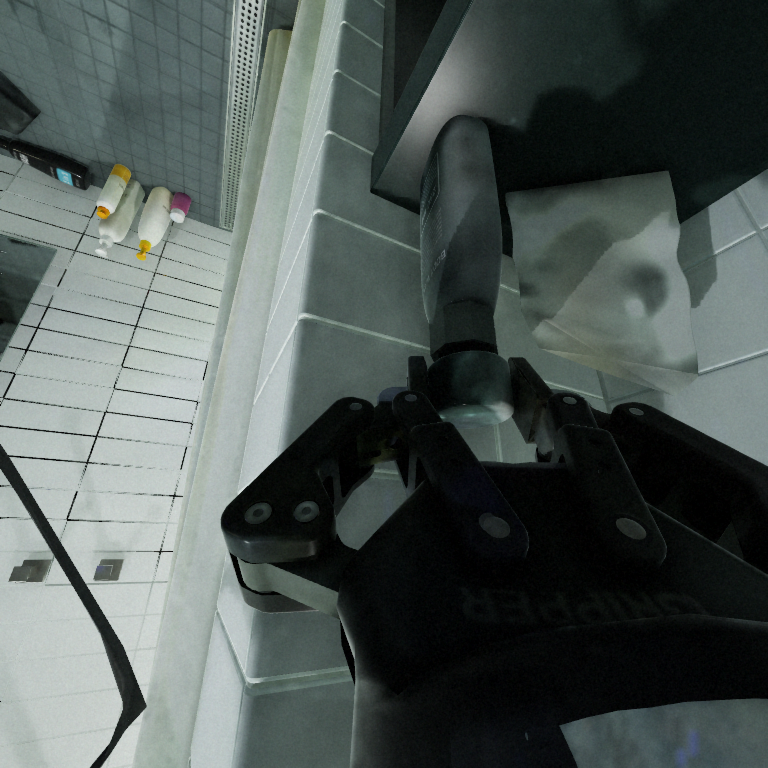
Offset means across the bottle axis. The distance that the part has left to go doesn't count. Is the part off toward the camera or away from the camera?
toward the camera
